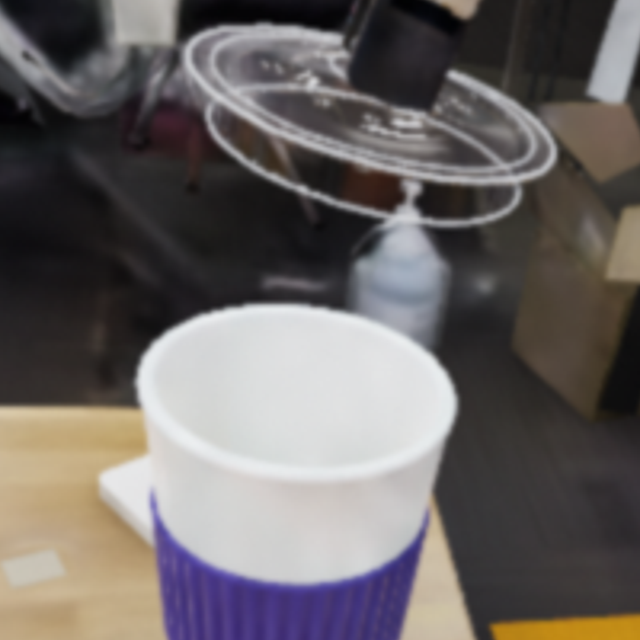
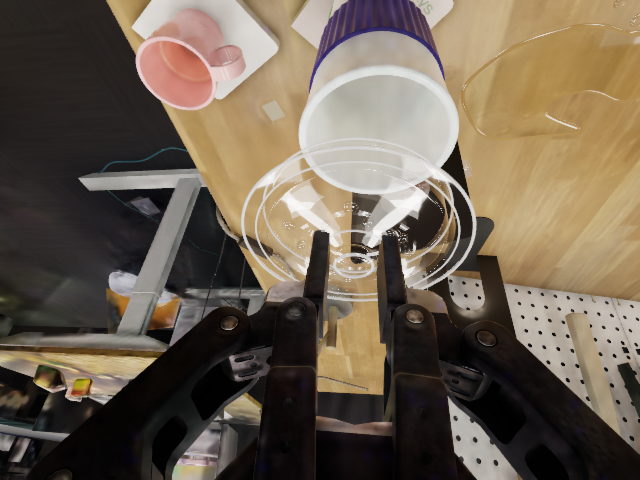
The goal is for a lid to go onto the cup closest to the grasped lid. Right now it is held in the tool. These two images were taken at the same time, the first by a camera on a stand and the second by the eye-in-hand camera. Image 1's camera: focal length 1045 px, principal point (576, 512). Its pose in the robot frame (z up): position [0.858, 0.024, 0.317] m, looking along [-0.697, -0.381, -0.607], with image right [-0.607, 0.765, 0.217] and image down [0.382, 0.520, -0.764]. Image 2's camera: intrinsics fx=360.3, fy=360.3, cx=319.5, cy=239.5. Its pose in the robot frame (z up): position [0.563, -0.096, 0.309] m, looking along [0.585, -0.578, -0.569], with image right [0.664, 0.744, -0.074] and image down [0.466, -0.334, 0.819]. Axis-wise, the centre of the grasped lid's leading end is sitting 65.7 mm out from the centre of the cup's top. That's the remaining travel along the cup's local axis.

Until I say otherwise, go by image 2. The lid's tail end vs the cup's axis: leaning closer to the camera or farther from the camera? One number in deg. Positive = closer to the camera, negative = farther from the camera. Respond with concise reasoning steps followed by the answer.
If it were straight, the lid would be seen about 51° from end-on
It's seen about 46° from end-on
Its tail end leans 51 - 46 = 5° closer to the camera, so its leading end points farther from the camera
So: 5
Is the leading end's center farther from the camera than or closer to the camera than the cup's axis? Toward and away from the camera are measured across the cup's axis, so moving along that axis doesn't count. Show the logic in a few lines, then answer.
Image 2: leading end at (355, 216), cup at (376, 142)
Image 1: leading end at (369, 152), cup at (303, 380)
Let g be the gap along the axis, d the offset away from image 2's camera, and s the offset to the right in image 2
s ≈ -10.4 mm
In image 2 it looks 31.1 mm out along the axis: 0.64 g + 0.77 d + 0.03 s = 31.1
In image 1 it looks 61.5 mm out along the axis: 0.84 g - 0.06 d - 0.54 s = 61.5
Solving: g = 65.6 mm, d = -13.7 mm
So: Closer
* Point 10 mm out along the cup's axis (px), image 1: (305, 351)
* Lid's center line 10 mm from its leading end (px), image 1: (377, 115)
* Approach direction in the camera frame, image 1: [-0.22, 0.76, 0.61]
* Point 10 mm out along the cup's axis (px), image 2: (376, 154)
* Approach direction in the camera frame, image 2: [0.07, -0.82, 0.57]
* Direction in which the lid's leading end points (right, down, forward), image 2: [0.09, -0.76, 0.64]
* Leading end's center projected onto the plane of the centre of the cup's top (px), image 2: (357, 122)
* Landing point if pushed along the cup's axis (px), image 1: (348, 363)
